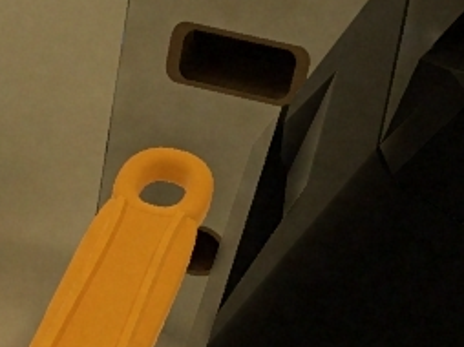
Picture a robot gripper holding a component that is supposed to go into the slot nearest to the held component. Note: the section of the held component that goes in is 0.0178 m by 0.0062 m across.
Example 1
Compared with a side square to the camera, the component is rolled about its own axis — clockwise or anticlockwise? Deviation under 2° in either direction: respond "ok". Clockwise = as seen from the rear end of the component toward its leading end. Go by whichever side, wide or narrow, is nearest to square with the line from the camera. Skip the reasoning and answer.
Anticlockwise
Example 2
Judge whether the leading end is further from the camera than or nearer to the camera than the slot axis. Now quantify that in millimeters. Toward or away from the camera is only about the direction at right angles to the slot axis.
Further, 9.8 mm
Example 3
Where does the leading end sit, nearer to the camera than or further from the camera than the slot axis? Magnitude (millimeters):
Further, 9.8 mm
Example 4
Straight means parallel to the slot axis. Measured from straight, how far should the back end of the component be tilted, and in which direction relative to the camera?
2°, toward the camera
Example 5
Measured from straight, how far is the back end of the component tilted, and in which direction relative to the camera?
2°, away from the camera
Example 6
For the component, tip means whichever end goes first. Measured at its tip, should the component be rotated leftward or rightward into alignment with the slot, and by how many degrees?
Leftward, 2°
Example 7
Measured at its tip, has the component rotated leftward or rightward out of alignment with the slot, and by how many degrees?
Rightward, 2°
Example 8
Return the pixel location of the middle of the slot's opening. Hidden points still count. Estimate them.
x=236, y=65
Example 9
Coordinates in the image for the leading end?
x=178, y=159
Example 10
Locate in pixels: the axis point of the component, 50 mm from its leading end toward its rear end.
x=103, y=319
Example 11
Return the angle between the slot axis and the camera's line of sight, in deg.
29°
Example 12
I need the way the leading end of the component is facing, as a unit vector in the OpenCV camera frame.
[0.33, -0.62, 0.71]
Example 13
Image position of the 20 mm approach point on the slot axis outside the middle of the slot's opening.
x=218, y=113
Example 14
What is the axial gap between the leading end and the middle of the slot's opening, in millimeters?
24.8 mm
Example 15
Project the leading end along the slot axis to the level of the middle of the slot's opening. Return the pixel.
x=203, y=98
